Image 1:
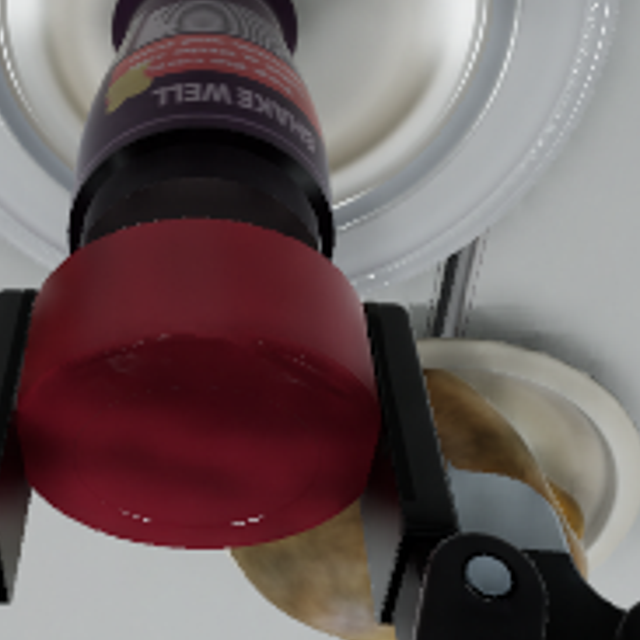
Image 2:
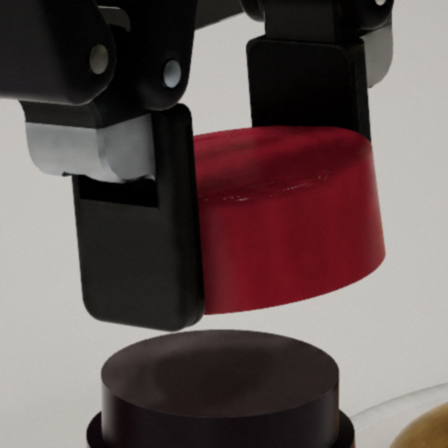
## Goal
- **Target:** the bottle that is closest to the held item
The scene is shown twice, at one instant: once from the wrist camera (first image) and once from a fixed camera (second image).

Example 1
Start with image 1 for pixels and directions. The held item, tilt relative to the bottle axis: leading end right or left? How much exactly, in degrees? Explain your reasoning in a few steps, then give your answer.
Leading end at [197, 337]
20 mm back along its center line: [196, 455]
If it were straight, that would be at [195, 441]
The difference has a component of 1.4 px right
At about 7.63 px/mm, that's 1.4 / 7.63 = 0.2 mm
Its rear end leans asin(0.2 / 20) = 1° that way, so its leading end points left
=> 1° left
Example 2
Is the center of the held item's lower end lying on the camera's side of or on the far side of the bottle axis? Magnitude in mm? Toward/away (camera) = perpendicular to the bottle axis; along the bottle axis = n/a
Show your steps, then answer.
Image 1: leading end at [197, 337], bottle at [199, 283]
Image 2: leading end at [243, 272], bottle at [219, 371]
Let g be the gap along the axis, d the offset away from image 1's camera, and s the offset to the right in image 1
s ≈ -0.3 mm
In image 1 it looks 8.1 mm out along the axis: 0.62 g + 0.78 d = 8.1
In image 2 it looks 17.0 mm out along the axis: 0.93 g + 0.22 d - 0.3 s = 17.0
Solving: g = 19.4 mm, d = -5.0 mm
=> 5.0 mm to the camera's side
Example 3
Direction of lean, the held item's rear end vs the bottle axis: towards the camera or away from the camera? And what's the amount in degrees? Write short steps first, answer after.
Leading end at [197, 337]
20 mm back along its center line: [196, 455]
If it were straight, that would be at [195, 441]
The difference has a component of 16.0 px away from the camera
At about 5.33 px/mm, that's 16.0 / 5.33 = 3.0 mm
Its rear end leans asin(3.0 / 20) = 9° that way, so its leading end points towards the camera
=> 9° away
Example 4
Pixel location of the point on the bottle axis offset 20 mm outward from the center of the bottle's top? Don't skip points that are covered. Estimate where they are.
[198, 366]
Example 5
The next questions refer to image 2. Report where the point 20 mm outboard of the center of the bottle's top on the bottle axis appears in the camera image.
[219, 264]
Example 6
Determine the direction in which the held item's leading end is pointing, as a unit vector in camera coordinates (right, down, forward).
[0.13, 0.96, 0.24]
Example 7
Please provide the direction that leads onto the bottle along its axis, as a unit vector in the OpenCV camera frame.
[0.01, 0.95, 0.32]
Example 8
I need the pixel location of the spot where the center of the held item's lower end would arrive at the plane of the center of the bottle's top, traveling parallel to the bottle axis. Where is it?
[244, 376]
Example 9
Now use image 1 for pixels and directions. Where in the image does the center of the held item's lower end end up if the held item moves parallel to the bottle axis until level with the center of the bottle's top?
[198, 259]
